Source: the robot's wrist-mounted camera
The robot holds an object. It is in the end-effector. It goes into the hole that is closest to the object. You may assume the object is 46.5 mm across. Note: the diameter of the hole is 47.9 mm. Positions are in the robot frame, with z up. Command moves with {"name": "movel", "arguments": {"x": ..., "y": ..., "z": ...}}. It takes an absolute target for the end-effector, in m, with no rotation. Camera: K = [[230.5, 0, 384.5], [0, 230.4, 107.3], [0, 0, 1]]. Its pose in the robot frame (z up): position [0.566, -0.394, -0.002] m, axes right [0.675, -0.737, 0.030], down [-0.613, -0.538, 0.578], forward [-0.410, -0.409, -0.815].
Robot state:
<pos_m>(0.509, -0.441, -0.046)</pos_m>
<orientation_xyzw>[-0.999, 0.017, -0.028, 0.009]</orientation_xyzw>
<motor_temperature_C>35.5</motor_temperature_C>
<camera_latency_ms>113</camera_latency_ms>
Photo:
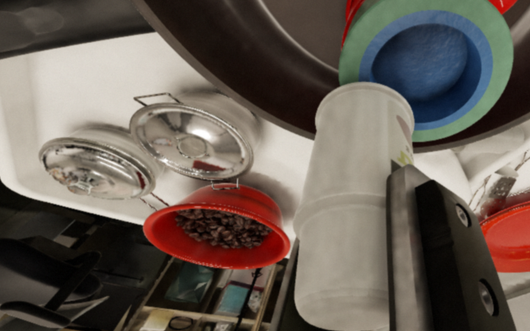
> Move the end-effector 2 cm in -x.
{"name": "movel", "arguments": {"x": 0.489, "y": -0.441, "z": -0.046}}
